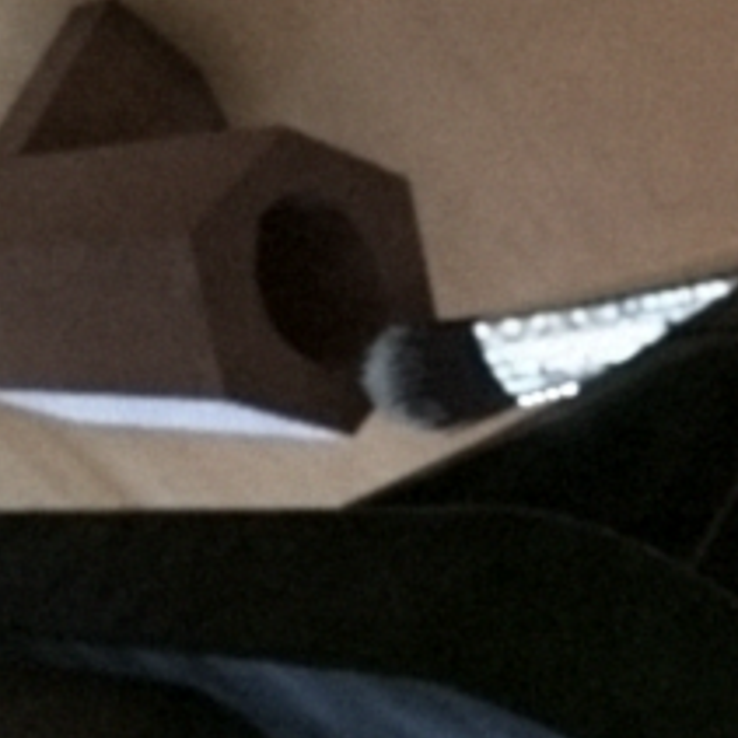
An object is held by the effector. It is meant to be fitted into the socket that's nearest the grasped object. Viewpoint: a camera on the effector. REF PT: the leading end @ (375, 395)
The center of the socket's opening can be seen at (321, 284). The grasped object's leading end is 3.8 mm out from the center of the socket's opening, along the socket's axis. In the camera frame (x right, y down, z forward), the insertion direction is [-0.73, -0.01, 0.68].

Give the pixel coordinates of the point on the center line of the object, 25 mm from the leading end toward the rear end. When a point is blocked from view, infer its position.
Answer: (607, 335)
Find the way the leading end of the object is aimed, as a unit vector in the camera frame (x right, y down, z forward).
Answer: [-0.78, 0.20, 0.60]
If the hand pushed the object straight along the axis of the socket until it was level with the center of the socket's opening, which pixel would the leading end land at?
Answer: (347, 394)
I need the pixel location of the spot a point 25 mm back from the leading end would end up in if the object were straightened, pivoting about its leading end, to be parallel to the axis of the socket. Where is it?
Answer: (591, 404)
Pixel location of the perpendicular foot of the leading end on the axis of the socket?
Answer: (350, 283)
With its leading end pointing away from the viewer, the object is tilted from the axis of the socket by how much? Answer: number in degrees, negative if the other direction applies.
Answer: -5
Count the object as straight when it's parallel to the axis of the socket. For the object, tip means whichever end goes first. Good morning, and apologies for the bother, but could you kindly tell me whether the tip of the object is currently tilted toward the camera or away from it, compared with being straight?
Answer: Toward
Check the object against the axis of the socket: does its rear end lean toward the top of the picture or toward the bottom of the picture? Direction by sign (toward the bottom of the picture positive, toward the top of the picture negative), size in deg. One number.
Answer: -12
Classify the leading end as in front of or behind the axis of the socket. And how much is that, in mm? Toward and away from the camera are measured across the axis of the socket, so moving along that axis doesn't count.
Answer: Behind, 3 mm
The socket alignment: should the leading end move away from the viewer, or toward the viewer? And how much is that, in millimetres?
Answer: Toward, 3 mm
